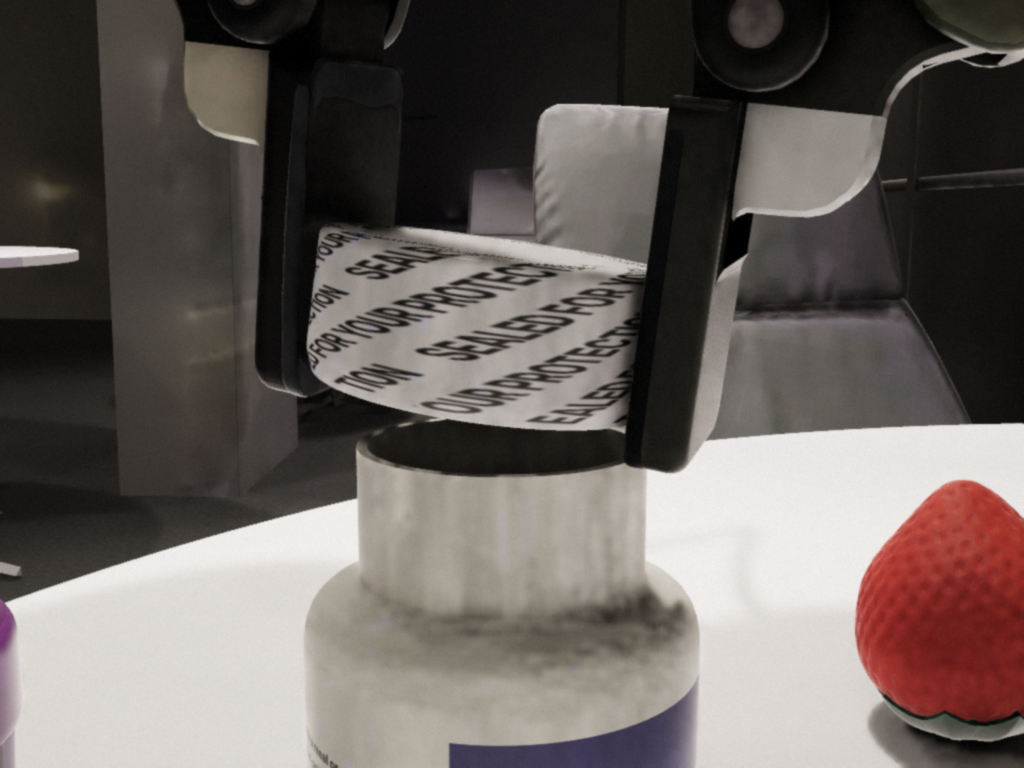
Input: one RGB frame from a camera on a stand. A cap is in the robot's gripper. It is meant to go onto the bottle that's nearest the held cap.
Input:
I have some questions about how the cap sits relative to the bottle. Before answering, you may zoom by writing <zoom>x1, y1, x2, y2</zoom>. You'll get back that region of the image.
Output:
<zoom>140, 0, 770, 630</zoom>
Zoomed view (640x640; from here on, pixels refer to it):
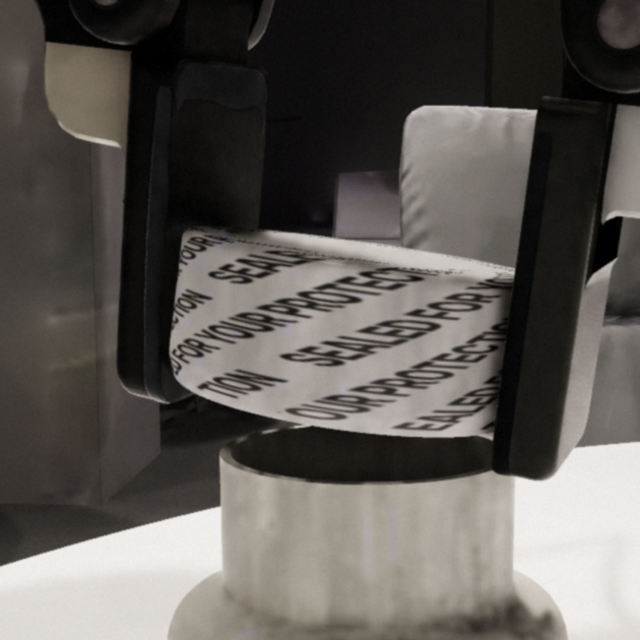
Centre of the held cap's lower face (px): (345, 394)
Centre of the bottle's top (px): (367, 449)
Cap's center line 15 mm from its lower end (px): (363, 261)
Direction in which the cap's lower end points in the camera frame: [-0.14, 0.97, 0.18]
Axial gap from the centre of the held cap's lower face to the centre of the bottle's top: 6 mm
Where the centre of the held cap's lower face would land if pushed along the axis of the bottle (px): (345, 450)
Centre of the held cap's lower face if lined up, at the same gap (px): (367, 393)

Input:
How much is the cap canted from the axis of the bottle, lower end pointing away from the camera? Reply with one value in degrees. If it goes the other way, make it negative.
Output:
+1

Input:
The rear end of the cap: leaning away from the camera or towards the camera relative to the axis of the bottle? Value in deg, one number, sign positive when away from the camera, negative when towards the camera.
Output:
-1

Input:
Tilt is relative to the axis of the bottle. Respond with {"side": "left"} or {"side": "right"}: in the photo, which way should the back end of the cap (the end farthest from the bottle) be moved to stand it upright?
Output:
{"side": "left"}

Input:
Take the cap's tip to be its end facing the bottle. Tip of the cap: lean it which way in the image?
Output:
Right

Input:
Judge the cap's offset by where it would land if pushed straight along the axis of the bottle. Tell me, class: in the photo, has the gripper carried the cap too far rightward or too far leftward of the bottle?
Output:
It has carried it too far leftward.

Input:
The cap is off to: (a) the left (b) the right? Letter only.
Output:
a
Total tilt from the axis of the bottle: 8°
